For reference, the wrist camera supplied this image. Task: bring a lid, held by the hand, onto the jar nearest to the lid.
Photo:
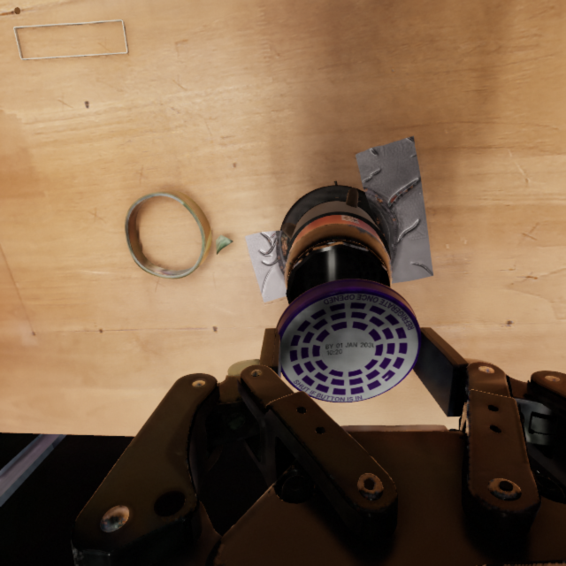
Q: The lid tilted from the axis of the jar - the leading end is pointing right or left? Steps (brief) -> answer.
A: Leading end at [345, 340]
10 mm back along its center line: [348, 354]
If it were straight, that would be at [346, 351]
The difference has a component of 2.4 px right
At about 2.28 px/mm, that's 2.4 / 2.28 = 1.1 mm
Its tail end leans asin(1.1 / 10) = 6° that way, so its leading end points left
Final answer: Left
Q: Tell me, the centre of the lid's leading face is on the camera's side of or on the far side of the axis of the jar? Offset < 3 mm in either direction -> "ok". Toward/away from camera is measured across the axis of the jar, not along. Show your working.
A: Leading end at [345, 340], jar at [338, 295]
Gap along the axis ≈ 40.7 mm
Pushed straight on, it lands at [342, 306]
Its miss has a component of 11.2 px away from the camera
Scale that way ≈ 1.6 px/mm
Offset = 11.2 / 1.6 = 7.0 mm
Final answer: Far side
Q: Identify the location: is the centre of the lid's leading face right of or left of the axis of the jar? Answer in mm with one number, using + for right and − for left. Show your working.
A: Leading end at [345, 340], jar at [338, 295]
Gap along the axis ≈ 40.7 mm
Pushed straight on, it lands at [342, 306]
Its miss has a component of 3.4 px right
Scale that way ≈ 1.75 px/mm
Offset = 3.4 / 1.75 = 1.9 mm
Final answer: 1.9
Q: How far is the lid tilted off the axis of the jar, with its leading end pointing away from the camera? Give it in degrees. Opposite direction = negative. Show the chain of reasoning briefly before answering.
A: If it were straight, the lid would be seen about 29° from end-on
It's seen about 40° from end-on
Its tail end leans 40 - 29 = 11° away from the camera, so its leading end points towards the camera
Final answer: -11
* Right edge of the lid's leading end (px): [417, 332]
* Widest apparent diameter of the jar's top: 106 px
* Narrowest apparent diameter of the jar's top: 97 px
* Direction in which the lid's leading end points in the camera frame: [0.00, -0.49, 0.87]
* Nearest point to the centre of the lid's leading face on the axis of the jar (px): [340, 327]
